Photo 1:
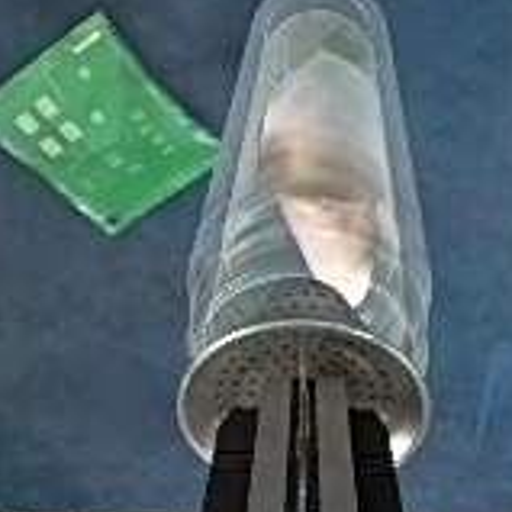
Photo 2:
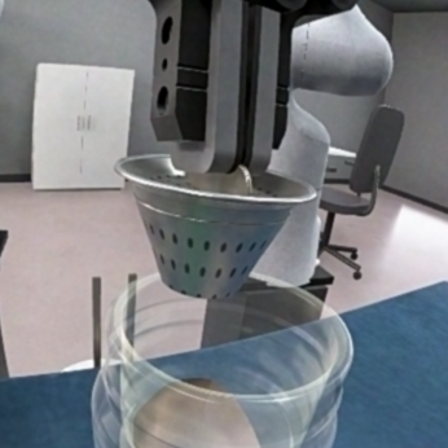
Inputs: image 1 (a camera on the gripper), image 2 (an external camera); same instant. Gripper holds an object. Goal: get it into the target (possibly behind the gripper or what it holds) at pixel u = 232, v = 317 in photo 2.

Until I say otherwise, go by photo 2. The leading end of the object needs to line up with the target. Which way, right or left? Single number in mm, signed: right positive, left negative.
+8.8
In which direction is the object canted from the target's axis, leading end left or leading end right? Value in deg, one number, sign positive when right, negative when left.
-1
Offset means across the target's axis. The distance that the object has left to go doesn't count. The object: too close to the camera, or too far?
Too far
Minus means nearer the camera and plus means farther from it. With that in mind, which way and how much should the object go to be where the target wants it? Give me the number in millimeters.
-12.9 mm
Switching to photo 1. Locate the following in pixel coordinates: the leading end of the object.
(304, 315)
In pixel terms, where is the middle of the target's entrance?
(306, 361)
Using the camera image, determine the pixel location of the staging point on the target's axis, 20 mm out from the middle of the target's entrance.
(303, 433)
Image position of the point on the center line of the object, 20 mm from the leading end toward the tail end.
(303, 386)
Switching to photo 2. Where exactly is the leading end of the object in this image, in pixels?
(200, 279)
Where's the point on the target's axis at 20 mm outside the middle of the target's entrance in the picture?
(247, 232)
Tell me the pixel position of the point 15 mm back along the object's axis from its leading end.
(208, 222)
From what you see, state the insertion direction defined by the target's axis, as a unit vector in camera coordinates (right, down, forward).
[-0.12, 0.95, 0.30]
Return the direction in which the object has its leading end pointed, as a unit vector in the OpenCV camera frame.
[-0.13, 0.95, 0.28]
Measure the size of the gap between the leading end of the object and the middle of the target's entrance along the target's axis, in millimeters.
1.8
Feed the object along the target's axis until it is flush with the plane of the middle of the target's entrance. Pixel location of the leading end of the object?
(199, 285)
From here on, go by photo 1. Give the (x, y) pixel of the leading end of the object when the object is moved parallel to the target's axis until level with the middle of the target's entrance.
(305, 309)
